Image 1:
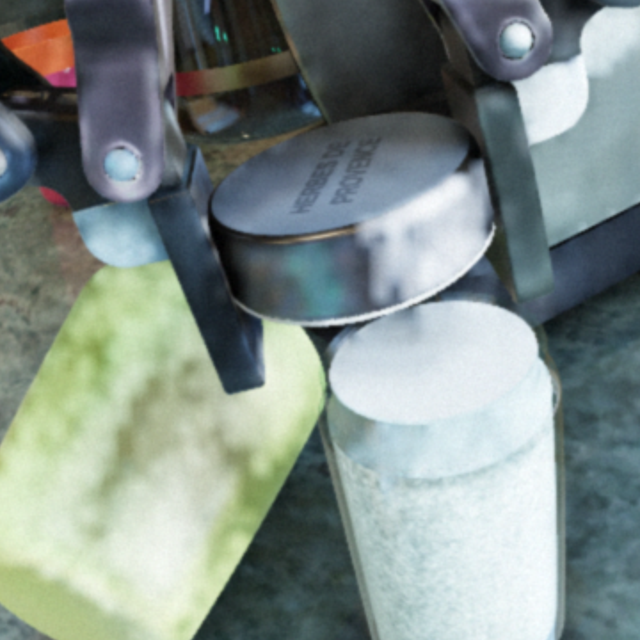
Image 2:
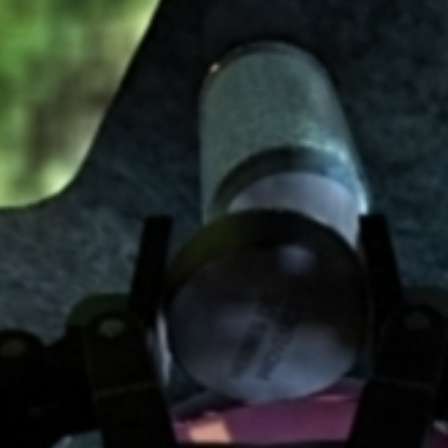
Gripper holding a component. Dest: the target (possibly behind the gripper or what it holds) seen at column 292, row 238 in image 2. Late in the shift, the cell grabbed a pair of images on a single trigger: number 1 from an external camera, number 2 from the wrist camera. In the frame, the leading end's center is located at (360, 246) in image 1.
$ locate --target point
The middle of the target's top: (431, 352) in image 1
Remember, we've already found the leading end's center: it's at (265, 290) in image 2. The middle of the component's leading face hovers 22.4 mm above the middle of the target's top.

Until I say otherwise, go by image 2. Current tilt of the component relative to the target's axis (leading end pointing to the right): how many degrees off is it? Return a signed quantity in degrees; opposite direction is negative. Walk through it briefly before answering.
Leading end at (265, 290)
10 mm back along its center line: (266, 318)
If it were straight, that would be at (268, 318)
The difference has a component of 2.6 px to the left
At about 4.67 px/mm, that's 2.6 / 4.67 = 0.6 mm
Its rear end leans asin(0.6 / 10) = 3° that way, so its leading end points to the right
Answer: +3
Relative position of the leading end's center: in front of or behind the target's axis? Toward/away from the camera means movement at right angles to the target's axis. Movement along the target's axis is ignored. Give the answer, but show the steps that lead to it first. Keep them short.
Image 2: leading end at (265, 290), target at (292, 238)
Image 1: leading end at (360, 246), target at (431, 352)
Let g be the gap along the axis, d the offset away from image 2's camera, and s the offset to the right in image 2
s ≈ -8.2 mm
In image 2 it looks 10.3 mm out along the axis: 0.57 g + 0.82 d + 0.03 s = 10.3
In image 1 it looks 18.8 mm out along the axis: 0.82 g - 0.56 d + 0.13 s = 18.8
Solving: g = 22.4 mm, d = -2.7 mm
Answer: In front
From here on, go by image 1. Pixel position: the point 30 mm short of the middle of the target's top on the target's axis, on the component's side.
(405, 197)
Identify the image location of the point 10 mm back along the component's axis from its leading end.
(345, 192)
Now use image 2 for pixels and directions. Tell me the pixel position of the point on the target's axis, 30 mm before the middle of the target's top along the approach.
(306, 315)
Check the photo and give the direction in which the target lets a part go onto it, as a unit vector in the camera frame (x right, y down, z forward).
[-0.10, -0.55, 0.83]
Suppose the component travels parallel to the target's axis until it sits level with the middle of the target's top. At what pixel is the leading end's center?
(258, 233)
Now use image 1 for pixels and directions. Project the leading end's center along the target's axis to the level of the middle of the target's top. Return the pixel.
(382, 357)
